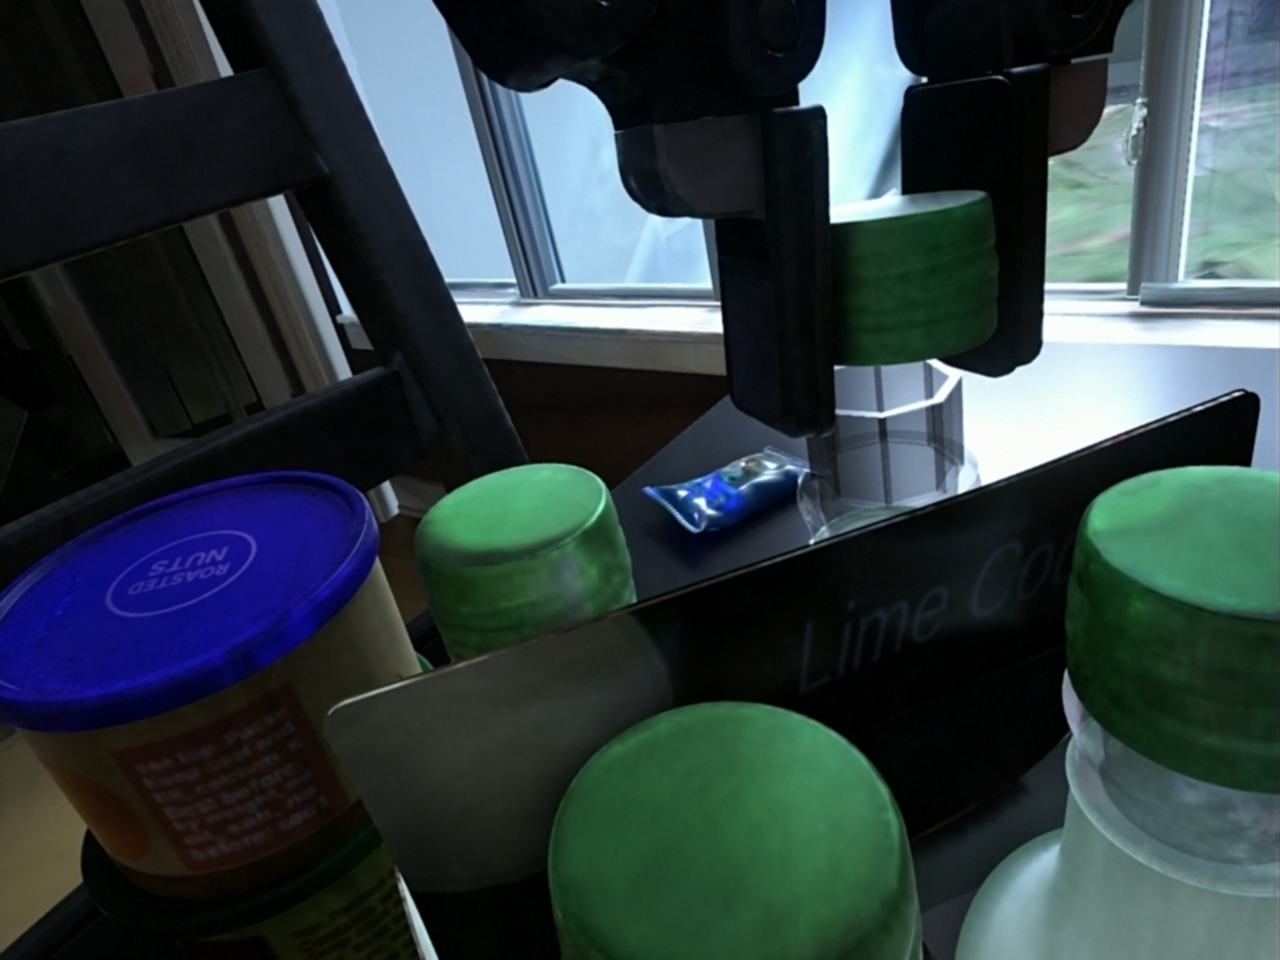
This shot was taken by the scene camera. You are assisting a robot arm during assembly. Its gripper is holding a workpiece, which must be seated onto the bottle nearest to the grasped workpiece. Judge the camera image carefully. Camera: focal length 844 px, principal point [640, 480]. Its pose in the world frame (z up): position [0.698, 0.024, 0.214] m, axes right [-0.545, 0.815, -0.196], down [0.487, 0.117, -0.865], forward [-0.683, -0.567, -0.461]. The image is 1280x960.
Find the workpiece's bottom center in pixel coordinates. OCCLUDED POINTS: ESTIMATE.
[892, 341]

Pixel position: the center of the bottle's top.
[879, 383]

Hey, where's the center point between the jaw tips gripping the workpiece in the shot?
[885, 387]

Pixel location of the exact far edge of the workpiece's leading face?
[890, 319]

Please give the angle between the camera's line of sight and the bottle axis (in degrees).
66

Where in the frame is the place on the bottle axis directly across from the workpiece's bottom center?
[876, 344]

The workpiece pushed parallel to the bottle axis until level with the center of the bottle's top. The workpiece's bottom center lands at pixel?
[895, 380]

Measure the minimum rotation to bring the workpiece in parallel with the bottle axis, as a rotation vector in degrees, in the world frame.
[-2, 6, 0]

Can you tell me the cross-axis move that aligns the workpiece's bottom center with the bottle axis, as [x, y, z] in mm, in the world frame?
[1.1, -1.8, 0.0]

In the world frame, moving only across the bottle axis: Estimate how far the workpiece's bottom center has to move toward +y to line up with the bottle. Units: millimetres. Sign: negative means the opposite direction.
-2

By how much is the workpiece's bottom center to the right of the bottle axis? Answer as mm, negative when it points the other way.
+2

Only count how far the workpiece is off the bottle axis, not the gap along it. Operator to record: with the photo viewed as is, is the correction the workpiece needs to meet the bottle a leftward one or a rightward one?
Leftward

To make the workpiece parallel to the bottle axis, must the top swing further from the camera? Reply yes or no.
No

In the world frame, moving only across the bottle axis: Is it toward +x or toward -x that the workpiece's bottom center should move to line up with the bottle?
+x
